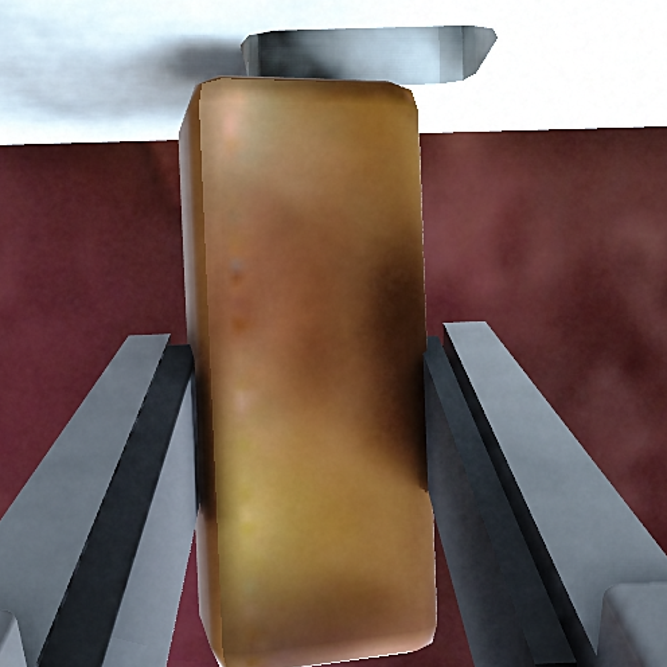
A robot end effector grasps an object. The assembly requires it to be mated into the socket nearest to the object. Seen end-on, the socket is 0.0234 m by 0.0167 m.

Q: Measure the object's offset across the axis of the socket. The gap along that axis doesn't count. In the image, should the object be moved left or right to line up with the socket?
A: Right
